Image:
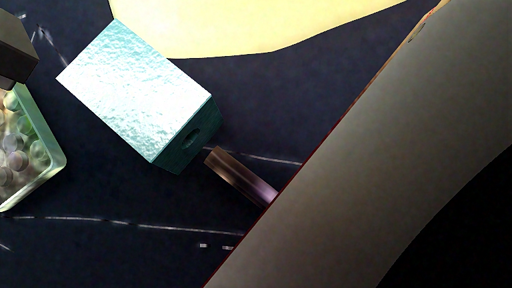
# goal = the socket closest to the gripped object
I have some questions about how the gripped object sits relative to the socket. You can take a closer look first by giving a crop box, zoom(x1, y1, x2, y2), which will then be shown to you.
zoom(140, 90, 260, 210)
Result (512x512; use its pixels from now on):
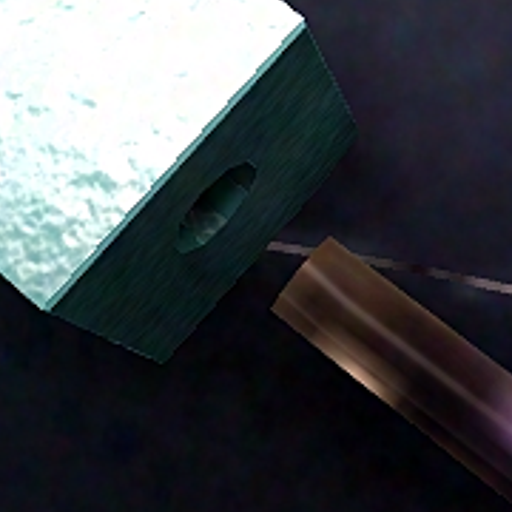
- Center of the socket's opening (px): (216, 207)
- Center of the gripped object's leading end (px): (301, 274)
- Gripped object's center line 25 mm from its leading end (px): (481, 415)
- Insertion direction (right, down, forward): [-0.76, -0.62, 0.18]
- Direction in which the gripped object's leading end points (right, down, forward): [-0.79, -0.62, 0.01]
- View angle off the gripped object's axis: 84°
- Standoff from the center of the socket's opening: 13.9 mm
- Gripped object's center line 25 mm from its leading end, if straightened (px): (475, 421)
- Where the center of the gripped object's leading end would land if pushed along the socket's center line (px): (208, 195)

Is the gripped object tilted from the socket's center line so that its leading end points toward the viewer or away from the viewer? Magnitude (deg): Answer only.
Toward, 9°

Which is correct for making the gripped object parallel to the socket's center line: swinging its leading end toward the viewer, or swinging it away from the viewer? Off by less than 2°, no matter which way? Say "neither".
Away

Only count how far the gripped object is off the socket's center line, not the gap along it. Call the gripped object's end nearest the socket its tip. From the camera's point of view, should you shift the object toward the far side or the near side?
The far side

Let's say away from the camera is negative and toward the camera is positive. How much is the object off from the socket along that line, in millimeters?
+4.6 mm
